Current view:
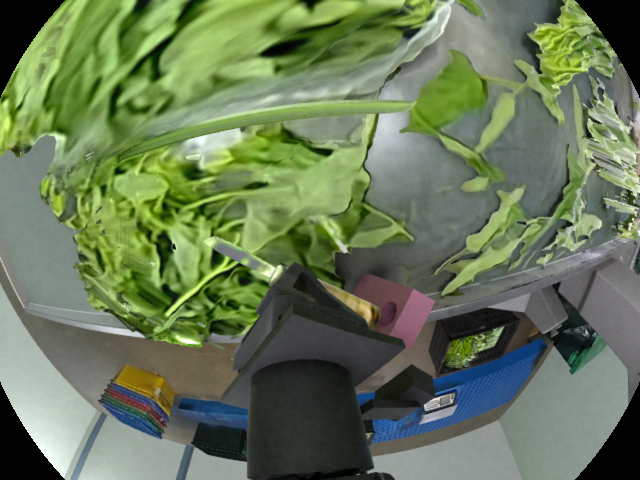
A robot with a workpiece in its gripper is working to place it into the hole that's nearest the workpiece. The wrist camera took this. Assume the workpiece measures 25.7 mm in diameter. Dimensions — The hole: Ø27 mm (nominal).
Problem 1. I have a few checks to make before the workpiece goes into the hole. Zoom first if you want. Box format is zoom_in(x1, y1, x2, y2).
zoom_in(270, 240, 410, 380)
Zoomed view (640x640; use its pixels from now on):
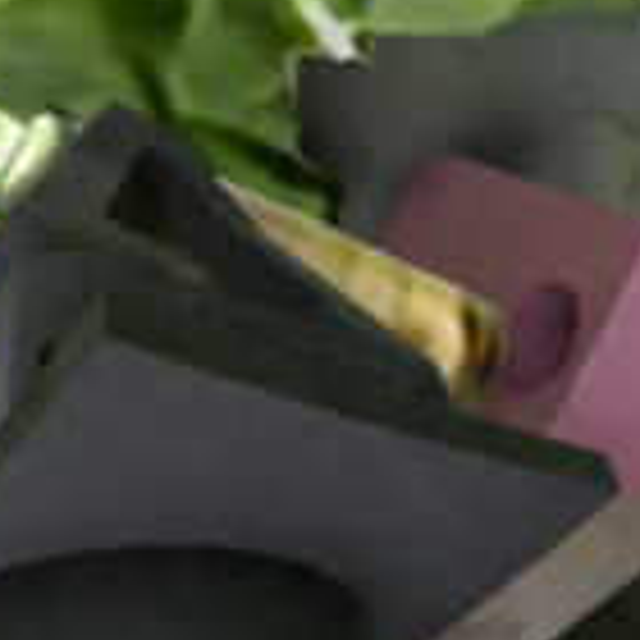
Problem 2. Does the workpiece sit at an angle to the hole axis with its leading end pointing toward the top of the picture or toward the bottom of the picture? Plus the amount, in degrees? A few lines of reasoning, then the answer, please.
Leading end at [474, 363]
50 mm back along its center line: [266, 271]
If it were straight, that would be at [270, 269]
The difference has a component of 3.2 px toward the bottom of the picture
At about 5.24 px/mm, that's 3.2 / 5.24 = 0.6 mm
Its back end leans asin(0.6 / 50) = 1° that way, so its leading end points toward the top of the picture
So: up, 1°
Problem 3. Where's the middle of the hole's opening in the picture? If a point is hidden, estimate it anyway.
[536, 338]
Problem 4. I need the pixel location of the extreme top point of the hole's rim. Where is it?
[563, 281]
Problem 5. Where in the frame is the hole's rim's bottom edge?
[509, 395]
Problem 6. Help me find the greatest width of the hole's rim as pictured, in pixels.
125 px
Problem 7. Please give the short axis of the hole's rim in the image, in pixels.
69 px
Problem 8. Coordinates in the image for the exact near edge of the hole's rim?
[570, 352]
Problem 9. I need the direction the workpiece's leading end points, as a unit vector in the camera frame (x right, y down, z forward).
[0.87, 0.46, 0.19]
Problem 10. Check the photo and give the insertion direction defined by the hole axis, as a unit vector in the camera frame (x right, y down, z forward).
[0.85, 0.48, 0.21]
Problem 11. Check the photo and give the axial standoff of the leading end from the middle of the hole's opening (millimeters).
15.1 mm
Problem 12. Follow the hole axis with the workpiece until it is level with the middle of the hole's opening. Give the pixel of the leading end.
[528, 387]
